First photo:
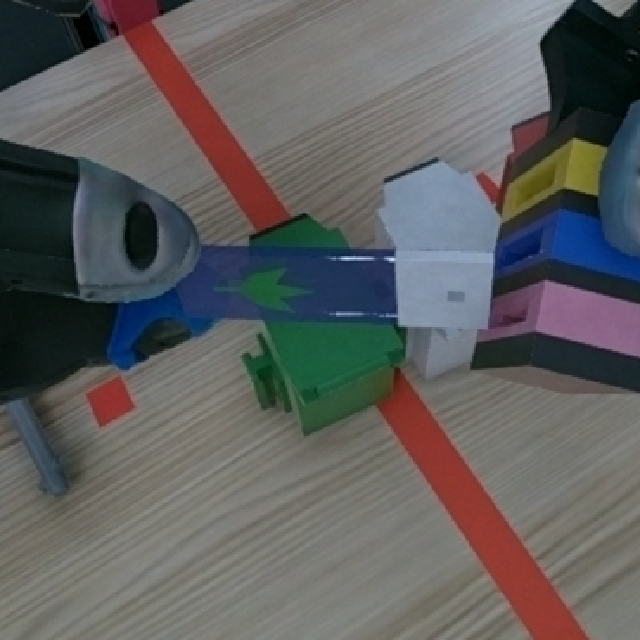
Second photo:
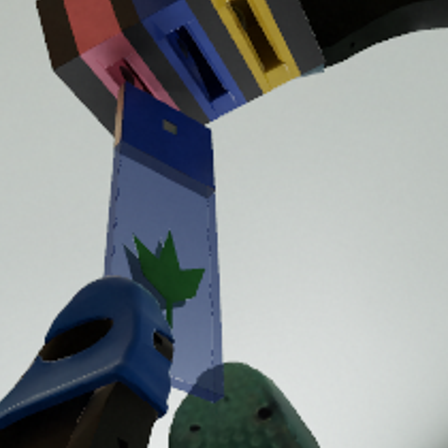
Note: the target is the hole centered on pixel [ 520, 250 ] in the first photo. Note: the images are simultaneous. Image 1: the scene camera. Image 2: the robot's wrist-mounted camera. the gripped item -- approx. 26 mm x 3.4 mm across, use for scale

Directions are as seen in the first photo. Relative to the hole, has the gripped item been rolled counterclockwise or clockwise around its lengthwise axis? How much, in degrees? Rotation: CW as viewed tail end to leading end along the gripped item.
Counterclockwise, 28.8°

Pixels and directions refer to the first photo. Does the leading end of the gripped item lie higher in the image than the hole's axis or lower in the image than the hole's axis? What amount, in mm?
Lower, 11.2 mm

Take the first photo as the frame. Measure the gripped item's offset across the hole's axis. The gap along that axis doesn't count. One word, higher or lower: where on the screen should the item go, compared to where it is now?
higher

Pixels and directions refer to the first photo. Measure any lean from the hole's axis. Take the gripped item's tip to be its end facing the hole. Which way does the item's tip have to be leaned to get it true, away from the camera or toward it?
Away

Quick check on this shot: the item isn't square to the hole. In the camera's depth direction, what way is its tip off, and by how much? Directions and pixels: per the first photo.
Toward the camera, 13.1°

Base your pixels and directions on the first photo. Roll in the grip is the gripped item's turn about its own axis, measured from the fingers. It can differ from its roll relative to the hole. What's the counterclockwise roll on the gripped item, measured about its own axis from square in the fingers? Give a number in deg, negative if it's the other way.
14.3

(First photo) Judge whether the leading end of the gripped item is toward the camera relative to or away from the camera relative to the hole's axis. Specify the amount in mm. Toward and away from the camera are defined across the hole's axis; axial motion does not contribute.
Toward, 5.3 mm

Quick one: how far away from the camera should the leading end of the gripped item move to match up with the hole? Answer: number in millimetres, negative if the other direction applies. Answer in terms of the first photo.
5.3

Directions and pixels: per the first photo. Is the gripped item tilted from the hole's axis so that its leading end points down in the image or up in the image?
Up

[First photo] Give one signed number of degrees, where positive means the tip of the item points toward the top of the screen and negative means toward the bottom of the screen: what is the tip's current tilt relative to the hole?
13.0

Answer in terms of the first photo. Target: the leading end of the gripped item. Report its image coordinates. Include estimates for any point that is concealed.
[492, 291]

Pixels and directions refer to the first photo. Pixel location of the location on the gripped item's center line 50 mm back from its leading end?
[280, 285]

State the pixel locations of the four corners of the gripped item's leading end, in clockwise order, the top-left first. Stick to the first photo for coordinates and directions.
[495, 250], [495, 262], [489, 329], [489, 318]

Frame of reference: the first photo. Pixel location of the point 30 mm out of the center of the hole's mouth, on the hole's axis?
[399, 218]

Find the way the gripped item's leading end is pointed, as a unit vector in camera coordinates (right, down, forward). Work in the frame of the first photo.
[0.99, 0.03, -0.12]

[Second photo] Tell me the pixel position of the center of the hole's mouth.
[198, 65]

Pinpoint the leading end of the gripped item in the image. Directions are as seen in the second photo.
[166, 109]

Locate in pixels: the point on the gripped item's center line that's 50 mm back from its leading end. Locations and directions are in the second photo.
[164, 266]

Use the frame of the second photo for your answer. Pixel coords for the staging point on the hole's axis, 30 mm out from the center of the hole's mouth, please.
[238, 157]

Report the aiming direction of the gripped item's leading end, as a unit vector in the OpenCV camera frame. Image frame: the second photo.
[0.06, -0.68, 0.73]

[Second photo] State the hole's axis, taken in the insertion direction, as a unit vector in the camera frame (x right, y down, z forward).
[-0.22, -0.77, 0.60]

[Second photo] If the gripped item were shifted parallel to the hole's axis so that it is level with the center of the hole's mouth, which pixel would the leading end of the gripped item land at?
[160, 94]

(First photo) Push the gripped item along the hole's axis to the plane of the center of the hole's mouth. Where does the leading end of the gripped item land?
[514, 297]

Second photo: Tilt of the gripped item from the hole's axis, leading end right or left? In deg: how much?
Right, 12.2°

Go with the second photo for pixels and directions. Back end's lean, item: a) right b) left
b
